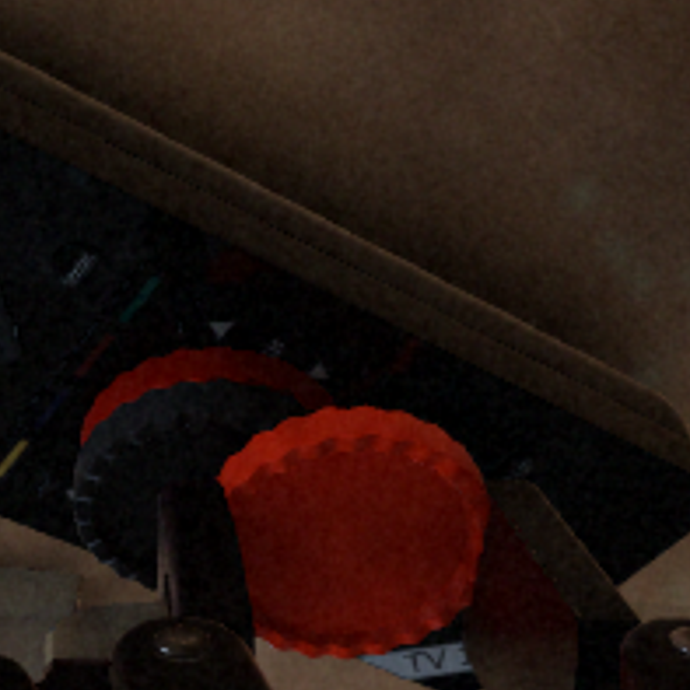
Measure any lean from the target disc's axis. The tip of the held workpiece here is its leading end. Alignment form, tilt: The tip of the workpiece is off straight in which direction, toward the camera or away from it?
The tip is off straight by 8° away from the camera.
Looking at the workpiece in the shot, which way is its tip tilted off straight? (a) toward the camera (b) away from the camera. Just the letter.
b
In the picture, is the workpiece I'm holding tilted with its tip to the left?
Yes
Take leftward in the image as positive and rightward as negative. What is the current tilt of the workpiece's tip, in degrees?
2°
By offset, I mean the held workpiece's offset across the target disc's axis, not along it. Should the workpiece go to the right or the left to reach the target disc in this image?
The left
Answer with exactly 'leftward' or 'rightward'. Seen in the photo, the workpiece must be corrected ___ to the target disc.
leftward
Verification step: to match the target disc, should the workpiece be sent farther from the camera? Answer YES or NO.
YES
